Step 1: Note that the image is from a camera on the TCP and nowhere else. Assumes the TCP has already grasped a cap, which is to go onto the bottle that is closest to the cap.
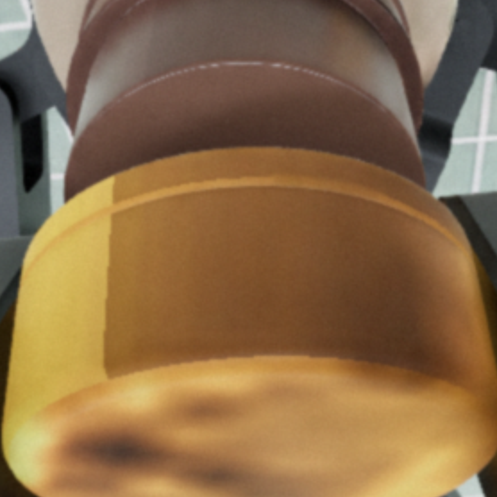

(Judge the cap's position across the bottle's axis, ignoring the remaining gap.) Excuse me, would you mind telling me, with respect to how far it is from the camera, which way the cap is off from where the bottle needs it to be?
Too far from the camera

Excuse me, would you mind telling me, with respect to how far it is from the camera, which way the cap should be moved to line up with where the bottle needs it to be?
Nearer the camera

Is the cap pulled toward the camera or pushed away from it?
pushed

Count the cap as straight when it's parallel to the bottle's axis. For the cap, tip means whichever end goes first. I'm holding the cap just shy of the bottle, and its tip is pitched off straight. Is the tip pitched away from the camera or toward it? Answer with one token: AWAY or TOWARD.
TOWARD

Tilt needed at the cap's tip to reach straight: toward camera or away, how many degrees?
Away, 9°

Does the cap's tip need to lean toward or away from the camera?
It needs to lean away from the camera.
